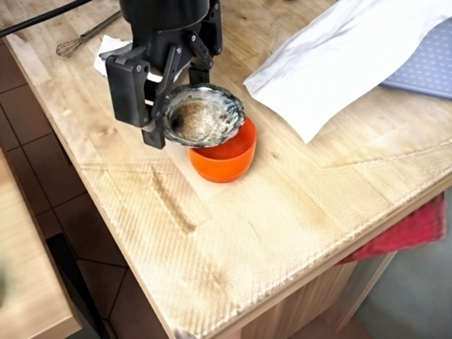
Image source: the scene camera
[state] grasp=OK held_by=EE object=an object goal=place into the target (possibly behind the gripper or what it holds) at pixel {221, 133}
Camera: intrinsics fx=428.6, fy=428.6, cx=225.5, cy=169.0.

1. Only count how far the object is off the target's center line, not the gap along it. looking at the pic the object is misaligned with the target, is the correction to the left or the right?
to the right
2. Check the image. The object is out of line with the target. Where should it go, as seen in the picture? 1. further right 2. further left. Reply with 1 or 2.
1
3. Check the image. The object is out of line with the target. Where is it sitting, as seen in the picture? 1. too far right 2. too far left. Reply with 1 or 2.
2
